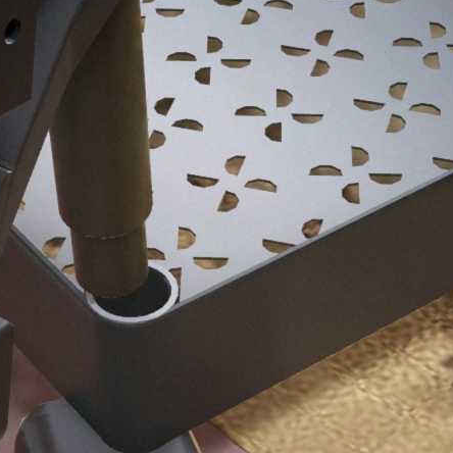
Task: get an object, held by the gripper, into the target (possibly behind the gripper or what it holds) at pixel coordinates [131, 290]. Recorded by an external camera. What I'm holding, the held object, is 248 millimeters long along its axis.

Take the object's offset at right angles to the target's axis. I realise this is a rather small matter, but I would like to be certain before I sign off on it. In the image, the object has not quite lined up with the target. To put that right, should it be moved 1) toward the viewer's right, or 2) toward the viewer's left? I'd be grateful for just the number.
1

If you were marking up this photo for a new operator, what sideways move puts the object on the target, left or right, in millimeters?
Right, 4 mm

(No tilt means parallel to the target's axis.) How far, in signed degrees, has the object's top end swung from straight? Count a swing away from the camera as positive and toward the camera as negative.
-4°

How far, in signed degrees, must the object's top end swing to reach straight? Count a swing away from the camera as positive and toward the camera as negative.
+4°

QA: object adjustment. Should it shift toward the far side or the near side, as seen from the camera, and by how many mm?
Near side, 1 mm

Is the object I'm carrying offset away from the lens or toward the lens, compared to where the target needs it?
It's offset away from the lens.

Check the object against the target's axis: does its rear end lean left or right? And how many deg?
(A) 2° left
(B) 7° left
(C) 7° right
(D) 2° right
A
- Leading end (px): (111,273)
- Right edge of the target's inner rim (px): (169,289)
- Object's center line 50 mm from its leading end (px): (92,59)
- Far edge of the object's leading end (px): (111,246)
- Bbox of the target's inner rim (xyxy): [94, 265, 169, 316]
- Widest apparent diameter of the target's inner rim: 75 px
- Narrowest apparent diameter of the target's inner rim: 50 px
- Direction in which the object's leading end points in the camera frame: [0.05, 0.69, 0.73]
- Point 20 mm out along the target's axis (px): (129,206)
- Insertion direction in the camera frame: [0.01, 0.74, 0.67]
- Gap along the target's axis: 3 mm
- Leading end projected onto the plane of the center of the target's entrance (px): (112,285)
